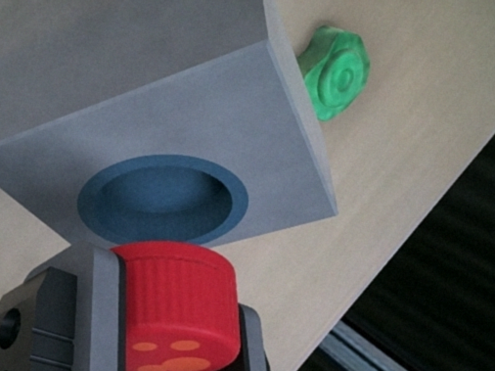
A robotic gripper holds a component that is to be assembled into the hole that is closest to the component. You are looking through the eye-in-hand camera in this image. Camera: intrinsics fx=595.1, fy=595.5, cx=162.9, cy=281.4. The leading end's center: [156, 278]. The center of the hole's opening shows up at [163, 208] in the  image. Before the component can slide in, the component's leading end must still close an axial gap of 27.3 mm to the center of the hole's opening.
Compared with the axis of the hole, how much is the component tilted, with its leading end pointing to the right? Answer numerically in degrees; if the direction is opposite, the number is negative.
0
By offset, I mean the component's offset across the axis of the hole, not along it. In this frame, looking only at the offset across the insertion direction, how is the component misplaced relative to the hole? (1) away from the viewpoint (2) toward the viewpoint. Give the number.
2
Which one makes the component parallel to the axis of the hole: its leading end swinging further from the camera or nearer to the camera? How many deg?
further, 1°
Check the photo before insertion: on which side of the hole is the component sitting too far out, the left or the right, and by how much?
The left, 1.7 mm
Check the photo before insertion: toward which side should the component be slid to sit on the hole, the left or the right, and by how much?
The right, 1.7 mm
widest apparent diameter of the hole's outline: 139 px
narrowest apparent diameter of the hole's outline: 77 px
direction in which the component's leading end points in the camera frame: [-0.02, -0.90, 0.43]
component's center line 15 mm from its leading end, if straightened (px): [158, 354]
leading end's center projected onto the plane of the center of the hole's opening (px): [153, 161]
